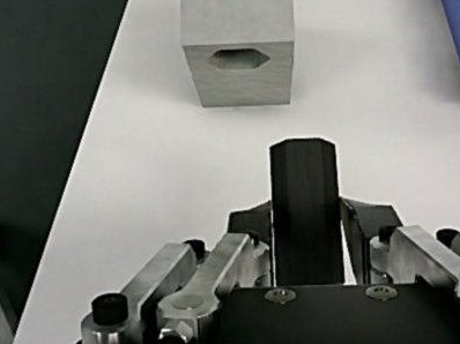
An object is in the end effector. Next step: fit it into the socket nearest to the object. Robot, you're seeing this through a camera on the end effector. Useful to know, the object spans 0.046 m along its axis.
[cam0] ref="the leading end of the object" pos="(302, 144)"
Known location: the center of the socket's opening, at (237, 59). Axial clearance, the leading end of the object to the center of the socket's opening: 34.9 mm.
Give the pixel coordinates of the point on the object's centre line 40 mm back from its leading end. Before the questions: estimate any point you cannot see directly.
(309, 266)

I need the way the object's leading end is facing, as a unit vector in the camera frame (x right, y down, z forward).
[-0.04, -0.96, 0.29]

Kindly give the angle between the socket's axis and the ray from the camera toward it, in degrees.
70 degrees

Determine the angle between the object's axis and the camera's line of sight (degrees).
78 degrees

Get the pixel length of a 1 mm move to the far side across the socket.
1.0

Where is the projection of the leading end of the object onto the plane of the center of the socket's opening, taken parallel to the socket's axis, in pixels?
(296, 47)

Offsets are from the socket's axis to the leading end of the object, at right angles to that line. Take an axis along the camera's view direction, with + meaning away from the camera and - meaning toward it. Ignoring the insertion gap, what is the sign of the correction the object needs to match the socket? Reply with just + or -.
+

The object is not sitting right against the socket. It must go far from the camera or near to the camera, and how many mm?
Far from the camera, by 10.0 mm.

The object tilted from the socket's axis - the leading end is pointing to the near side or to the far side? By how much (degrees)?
Near side, 1 degree

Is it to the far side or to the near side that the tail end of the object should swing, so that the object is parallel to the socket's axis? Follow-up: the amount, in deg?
Near side, 1 degree
